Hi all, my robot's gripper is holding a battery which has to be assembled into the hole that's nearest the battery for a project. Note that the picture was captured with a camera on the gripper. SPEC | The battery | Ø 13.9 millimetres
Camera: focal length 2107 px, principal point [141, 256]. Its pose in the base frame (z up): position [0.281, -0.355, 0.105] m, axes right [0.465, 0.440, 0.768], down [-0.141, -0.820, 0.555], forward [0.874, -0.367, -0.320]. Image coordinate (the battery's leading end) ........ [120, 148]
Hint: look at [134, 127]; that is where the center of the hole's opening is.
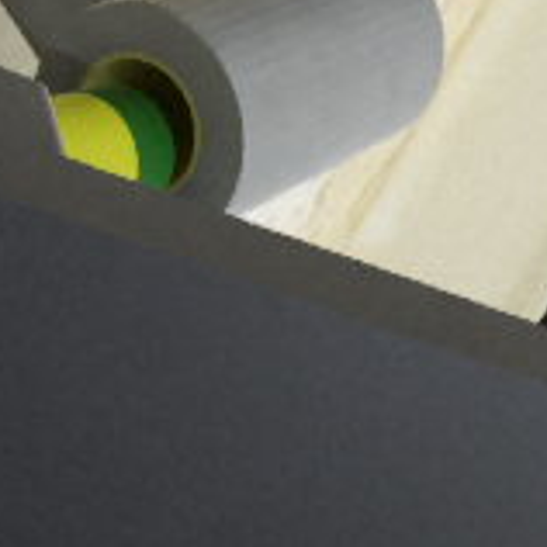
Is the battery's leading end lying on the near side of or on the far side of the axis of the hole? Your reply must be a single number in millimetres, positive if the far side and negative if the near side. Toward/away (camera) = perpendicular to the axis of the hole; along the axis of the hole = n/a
2.2
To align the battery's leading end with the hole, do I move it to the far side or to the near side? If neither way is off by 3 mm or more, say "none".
none
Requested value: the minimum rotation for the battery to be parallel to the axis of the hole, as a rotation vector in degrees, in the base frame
[0, 3, 4]
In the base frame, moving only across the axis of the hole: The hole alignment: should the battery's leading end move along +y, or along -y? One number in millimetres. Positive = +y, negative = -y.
2.6
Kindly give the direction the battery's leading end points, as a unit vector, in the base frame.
[0.99, 0.09, 0.05]
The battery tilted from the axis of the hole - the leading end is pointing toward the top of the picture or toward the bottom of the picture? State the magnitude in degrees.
5° down
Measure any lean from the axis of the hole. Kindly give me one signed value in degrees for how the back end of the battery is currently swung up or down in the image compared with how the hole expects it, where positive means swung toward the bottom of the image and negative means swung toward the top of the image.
-5°
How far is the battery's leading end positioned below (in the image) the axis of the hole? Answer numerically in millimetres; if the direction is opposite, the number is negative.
1.5
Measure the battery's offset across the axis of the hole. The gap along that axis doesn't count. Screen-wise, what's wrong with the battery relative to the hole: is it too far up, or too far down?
It's too far down on the screen.
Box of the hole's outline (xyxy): [75, 57, 195, 195]
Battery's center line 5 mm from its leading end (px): [93, 155]
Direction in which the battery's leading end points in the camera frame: [0.54, -0.19, 0.82]
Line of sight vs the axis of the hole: 35°
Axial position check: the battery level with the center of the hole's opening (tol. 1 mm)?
Yes
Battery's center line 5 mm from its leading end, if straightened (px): [94, 159]
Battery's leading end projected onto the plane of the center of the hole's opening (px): [124, 146]
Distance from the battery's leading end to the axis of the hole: 2.6 mm
